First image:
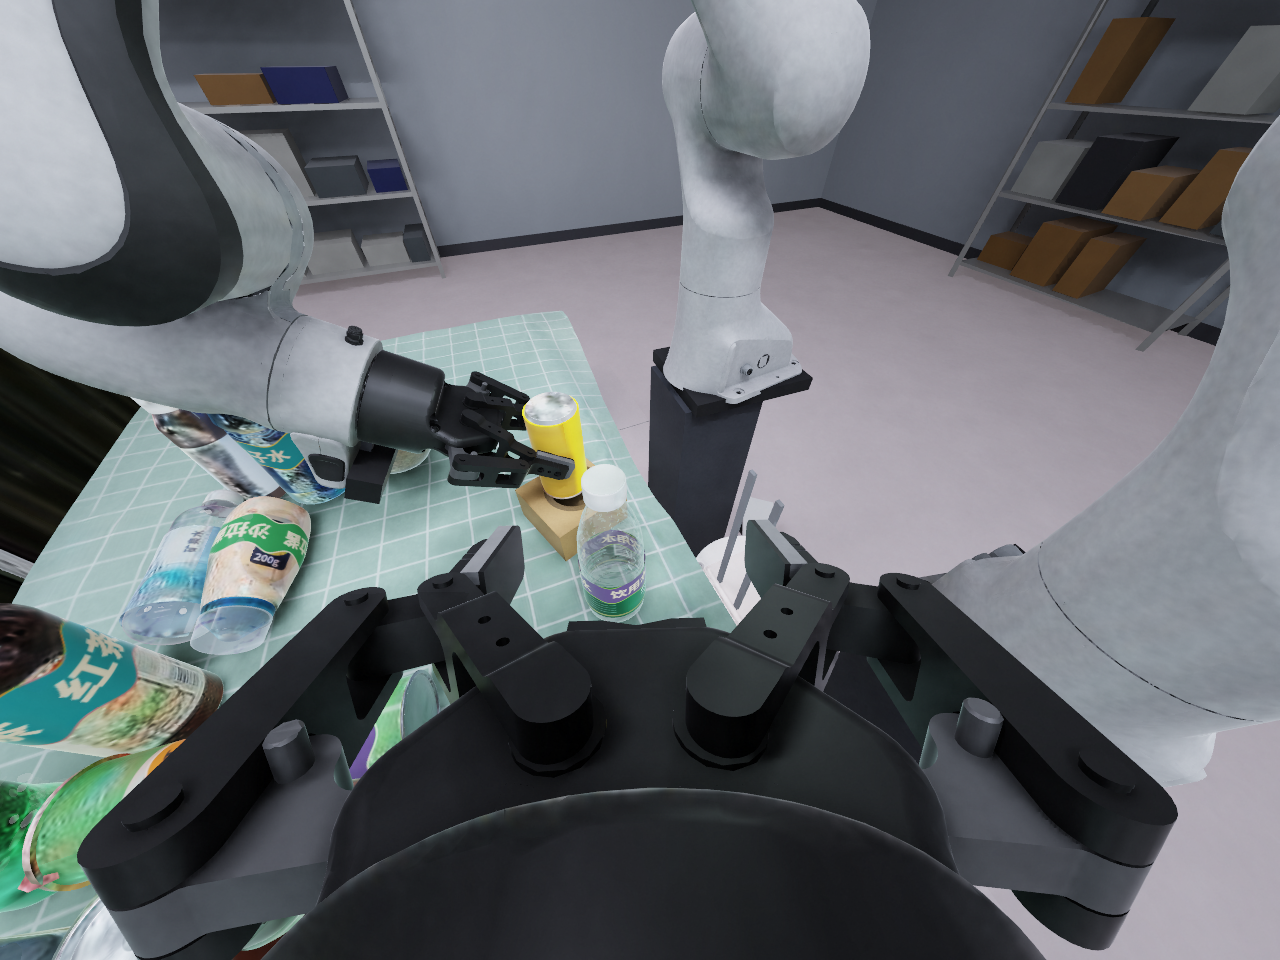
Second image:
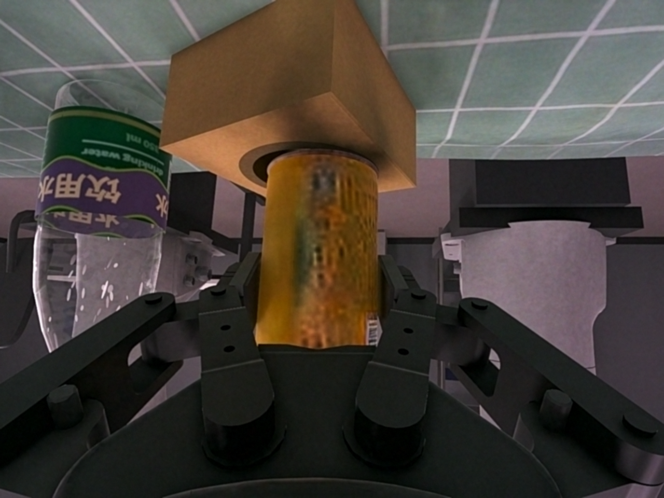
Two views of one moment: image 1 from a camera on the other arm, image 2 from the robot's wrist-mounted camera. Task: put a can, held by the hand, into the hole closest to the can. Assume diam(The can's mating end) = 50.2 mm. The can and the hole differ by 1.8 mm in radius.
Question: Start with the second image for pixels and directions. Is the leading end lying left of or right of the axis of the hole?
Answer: Right

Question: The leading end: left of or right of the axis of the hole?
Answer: Right

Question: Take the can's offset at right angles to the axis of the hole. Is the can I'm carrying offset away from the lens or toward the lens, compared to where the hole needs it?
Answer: It's offset toward the lens.

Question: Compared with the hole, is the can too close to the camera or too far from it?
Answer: Too close

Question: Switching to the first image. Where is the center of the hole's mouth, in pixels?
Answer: (574, 487)

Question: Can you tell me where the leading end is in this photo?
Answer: (565, 481)

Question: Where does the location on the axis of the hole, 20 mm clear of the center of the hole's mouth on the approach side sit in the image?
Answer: (572, 474)

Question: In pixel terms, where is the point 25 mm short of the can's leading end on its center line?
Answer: (562, 465)

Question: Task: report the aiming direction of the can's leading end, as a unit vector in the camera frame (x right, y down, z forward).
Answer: [0.00, 0.68, 0.73]

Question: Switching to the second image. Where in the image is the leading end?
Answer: (323, 173)

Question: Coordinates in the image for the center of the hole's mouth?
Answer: (309, 174)

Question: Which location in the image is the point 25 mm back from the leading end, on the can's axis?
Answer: (321, 227)

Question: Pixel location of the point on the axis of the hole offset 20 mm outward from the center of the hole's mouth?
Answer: (307, 214)

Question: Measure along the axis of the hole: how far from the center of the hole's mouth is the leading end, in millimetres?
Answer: 2.9 mm

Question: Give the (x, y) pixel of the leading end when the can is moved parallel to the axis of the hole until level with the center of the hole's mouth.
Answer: (323, 167)

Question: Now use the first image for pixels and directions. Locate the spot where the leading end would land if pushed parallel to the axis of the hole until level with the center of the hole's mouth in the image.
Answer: (565, 483)
